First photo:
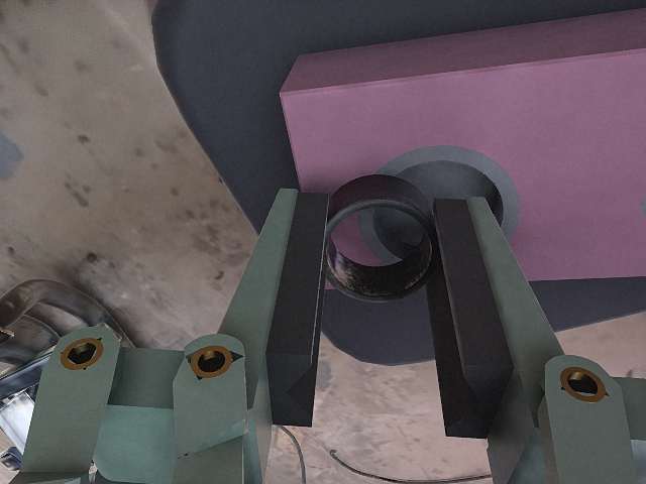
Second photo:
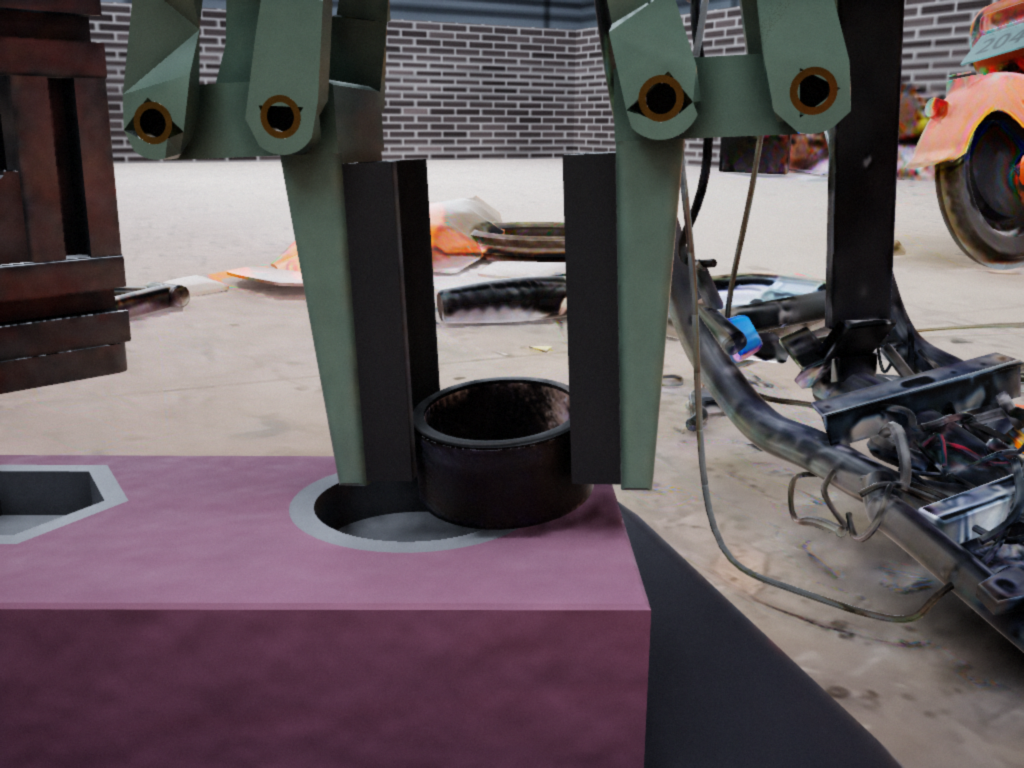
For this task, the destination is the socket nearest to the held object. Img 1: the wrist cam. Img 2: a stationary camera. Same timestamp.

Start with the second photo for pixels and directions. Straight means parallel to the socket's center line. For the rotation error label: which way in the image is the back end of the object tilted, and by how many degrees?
Left, 4.6°
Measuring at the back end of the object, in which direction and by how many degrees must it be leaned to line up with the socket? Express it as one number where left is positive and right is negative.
-4.6°
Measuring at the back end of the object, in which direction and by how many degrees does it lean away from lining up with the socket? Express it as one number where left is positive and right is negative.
+4.6°
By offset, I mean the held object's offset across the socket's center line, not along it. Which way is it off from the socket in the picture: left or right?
Right
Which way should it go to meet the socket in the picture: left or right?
Left
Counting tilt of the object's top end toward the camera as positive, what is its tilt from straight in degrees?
6.7°
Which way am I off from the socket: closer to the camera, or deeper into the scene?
Closer to the camera.
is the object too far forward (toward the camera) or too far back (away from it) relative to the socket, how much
too far forward, 1 mm
